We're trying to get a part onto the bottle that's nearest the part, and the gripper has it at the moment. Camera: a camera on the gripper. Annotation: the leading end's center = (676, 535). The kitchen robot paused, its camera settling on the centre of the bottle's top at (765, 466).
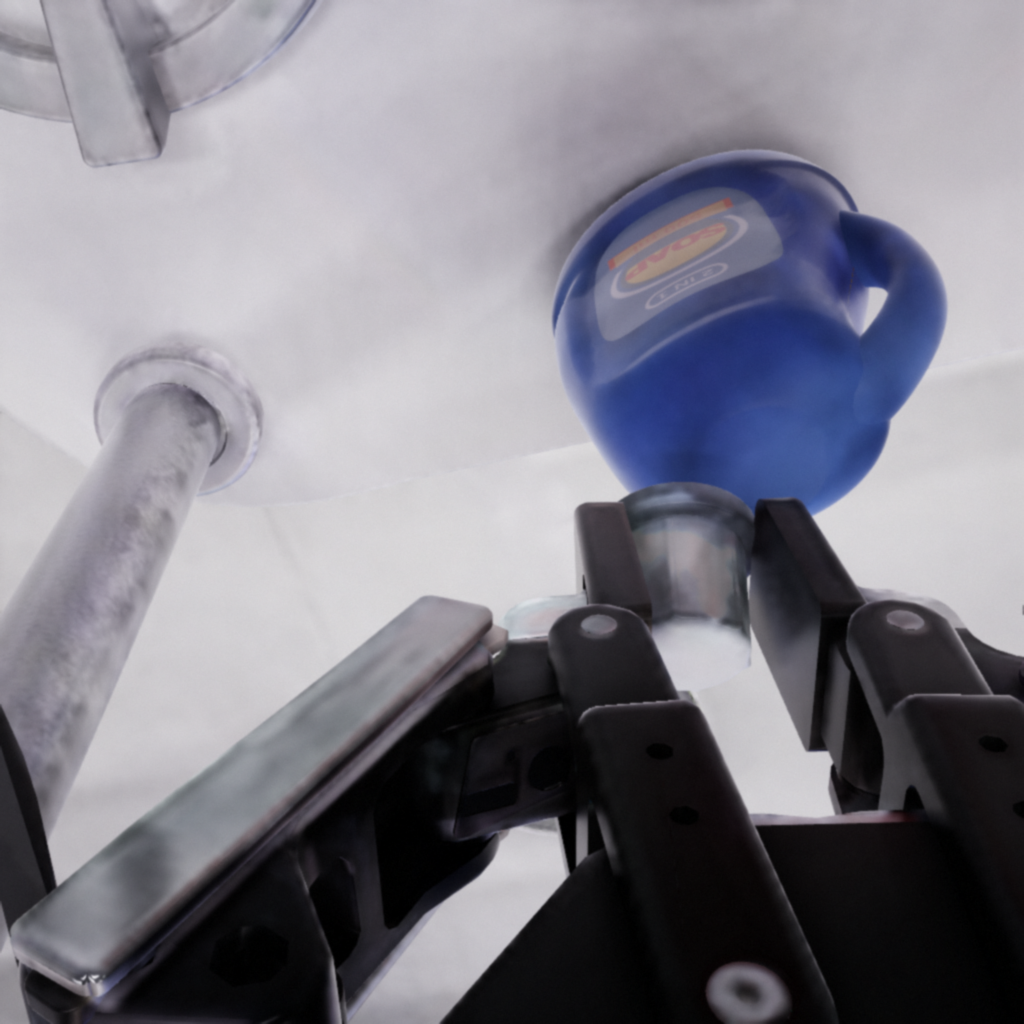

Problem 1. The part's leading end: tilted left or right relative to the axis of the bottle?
Right

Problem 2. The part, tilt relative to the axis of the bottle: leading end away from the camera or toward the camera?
Toward

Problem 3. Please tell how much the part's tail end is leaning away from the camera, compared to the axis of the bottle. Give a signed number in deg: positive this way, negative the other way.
14

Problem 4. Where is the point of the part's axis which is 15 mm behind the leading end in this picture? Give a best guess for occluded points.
(682, 609)

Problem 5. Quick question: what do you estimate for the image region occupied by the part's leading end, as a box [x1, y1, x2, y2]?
[595, 479, 758, 585]

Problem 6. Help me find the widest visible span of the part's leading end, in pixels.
163

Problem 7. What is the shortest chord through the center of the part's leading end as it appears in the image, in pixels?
106

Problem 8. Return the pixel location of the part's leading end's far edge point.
(695, 583)

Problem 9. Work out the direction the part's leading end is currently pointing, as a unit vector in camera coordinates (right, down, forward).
[0.04, -0.74, 0.67]

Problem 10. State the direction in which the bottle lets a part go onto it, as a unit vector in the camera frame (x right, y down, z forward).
[0.00, -0.53, 0.85]

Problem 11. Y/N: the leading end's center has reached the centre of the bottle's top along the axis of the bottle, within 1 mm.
No

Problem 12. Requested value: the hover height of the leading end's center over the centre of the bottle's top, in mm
12.9

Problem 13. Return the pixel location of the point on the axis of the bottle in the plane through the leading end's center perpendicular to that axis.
(780, 507)

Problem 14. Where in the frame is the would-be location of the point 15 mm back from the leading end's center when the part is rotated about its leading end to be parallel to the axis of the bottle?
(688, 590)

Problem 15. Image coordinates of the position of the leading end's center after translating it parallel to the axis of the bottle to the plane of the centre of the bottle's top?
(667, 494)
